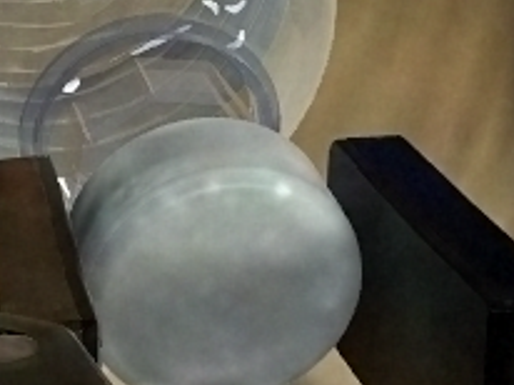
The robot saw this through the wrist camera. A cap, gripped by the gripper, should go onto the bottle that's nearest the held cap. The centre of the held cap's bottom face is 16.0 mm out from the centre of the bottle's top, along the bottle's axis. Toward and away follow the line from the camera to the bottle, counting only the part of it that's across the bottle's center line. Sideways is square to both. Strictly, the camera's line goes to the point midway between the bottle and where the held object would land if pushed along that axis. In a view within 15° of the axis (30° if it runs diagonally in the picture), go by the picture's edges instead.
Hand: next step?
Shift the cap 2.7 mm away from the viewer. Then slide it straight on.
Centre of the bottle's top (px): (171, 177)
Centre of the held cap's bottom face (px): (196, 236)
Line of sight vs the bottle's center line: 32 degrees
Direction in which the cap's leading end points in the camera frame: [-0.05, -0.48, 0.88]
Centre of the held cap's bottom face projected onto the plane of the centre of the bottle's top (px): (160, 157)
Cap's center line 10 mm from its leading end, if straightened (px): (222, 293)
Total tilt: 3 degrees
